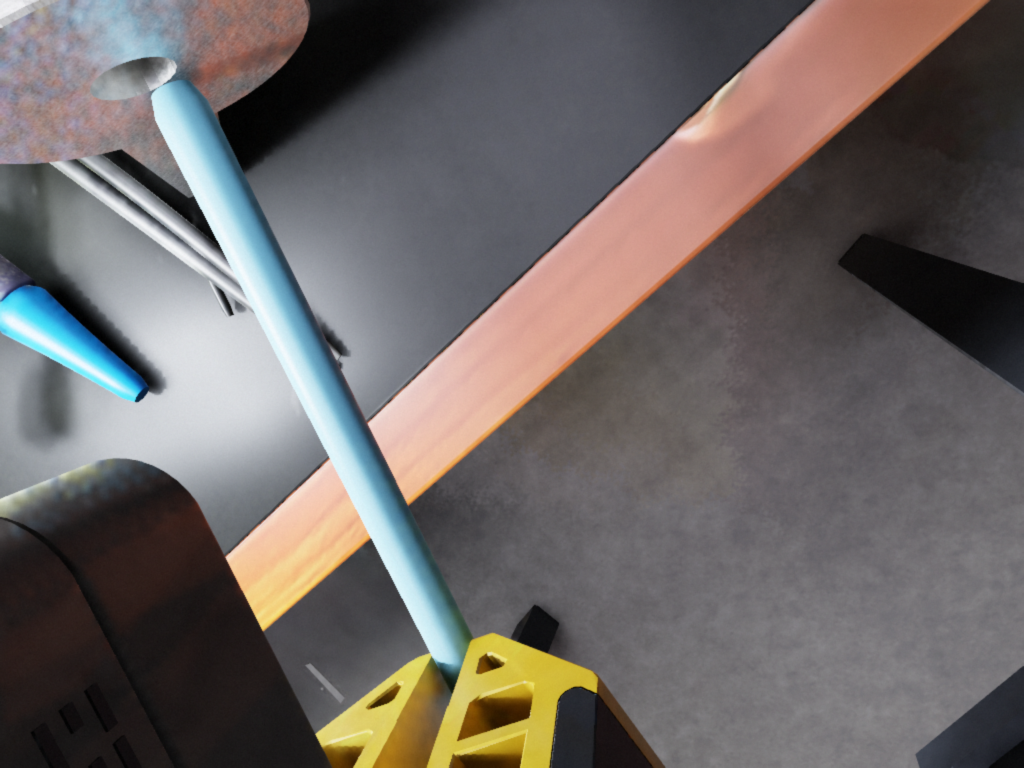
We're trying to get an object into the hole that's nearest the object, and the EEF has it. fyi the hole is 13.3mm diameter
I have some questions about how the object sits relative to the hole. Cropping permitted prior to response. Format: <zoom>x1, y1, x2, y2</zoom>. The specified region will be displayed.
<zoom>20, 10, 330, 320</zoom>
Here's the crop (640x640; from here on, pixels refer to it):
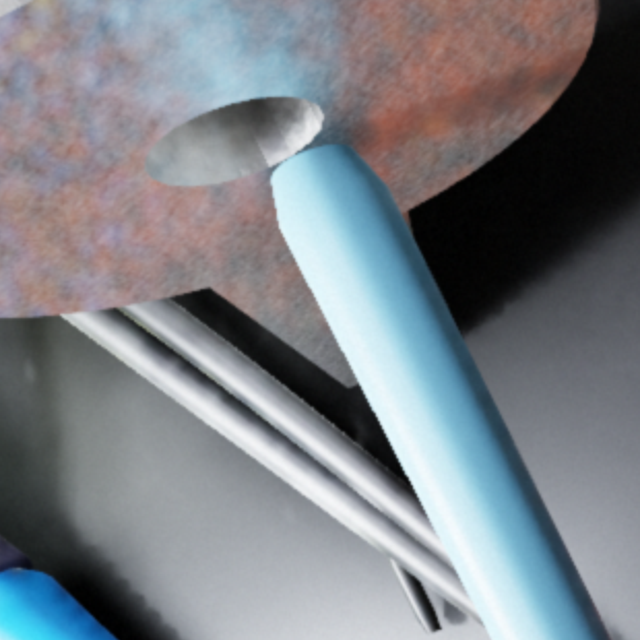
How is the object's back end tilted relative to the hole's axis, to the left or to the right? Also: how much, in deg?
right, 1°
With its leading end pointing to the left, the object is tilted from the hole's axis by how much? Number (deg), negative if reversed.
1
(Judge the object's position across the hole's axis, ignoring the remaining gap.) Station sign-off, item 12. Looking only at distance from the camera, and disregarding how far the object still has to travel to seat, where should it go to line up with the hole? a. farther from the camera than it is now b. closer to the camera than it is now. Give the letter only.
b
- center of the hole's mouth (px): x=235, y=142
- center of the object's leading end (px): x=313, y=166
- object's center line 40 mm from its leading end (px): x=543, y=621
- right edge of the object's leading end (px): x=360, y=148
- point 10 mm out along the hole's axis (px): x=297, y=267
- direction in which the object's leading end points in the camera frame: [-0.43, -0.90, -0.10]
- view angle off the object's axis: 70°
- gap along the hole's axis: 0.9 mm
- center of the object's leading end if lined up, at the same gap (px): x=241, y=153
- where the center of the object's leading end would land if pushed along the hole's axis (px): x=308, y=155
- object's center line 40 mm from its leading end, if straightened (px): x=536, y=624
